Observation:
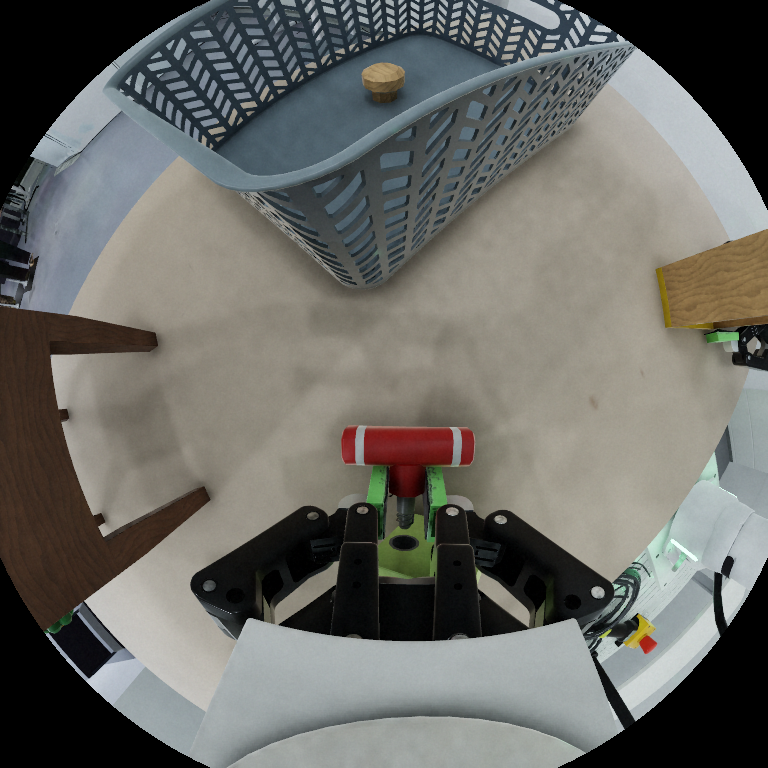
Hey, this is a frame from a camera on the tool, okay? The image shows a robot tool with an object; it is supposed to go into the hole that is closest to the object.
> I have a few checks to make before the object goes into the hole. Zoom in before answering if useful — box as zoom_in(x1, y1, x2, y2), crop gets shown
zoom_in(350, 430, 480, 560)
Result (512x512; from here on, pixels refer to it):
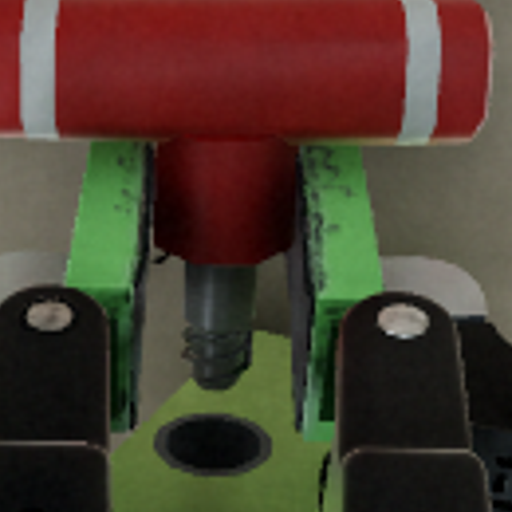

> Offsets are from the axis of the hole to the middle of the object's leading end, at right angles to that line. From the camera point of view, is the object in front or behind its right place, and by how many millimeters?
Behind, 1.8 mm

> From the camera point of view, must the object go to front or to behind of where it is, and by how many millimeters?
To front, 1.8 mm
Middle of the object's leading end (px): x=215, y=383
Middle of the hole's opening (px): x=213, y=443
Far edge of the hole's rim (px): x=214, y=418
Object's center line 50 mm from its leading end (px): x=229, y=41
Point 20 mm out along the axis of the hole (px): x=220, y=323
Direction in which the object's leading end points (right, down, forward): [-0.01, 1.00, 0.06]
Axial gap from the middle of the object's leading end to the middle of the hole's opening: 9.2 mm
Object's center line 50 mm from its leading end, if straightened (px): x=233, y=40
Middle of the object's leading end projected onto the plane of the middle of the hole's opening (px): x=212, y=436
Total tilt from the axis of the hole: 1 deg
